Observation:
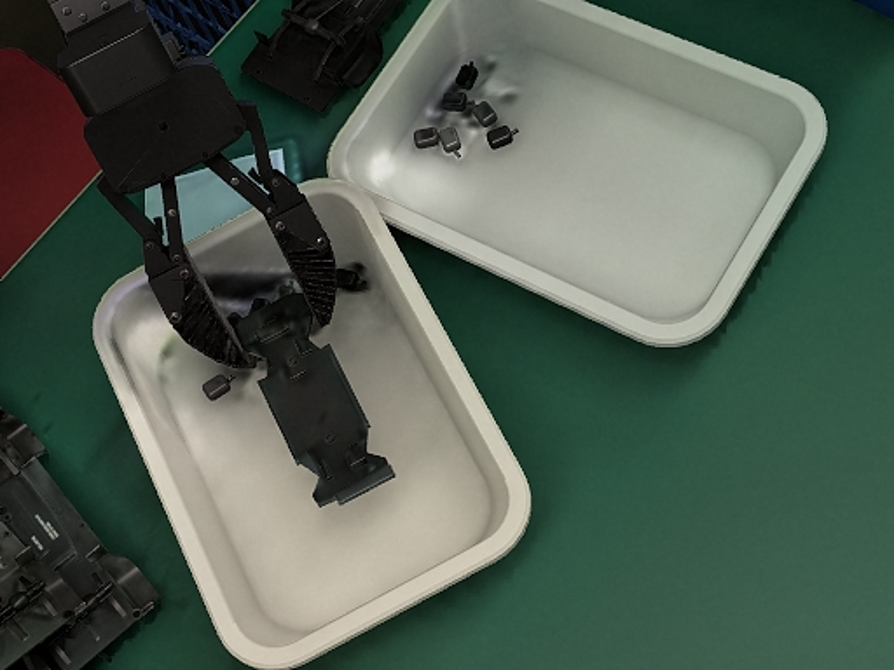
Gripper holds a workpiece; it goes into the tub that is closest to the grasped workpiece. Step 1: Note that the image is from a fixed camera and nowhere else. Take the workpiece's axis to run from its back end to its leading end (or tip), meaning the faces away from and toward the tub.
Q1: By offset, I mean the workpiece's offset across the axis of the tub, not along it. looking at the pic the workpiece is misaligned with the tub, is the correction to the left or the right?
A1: to the left
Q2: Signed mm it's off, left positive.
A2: -10.0 mm
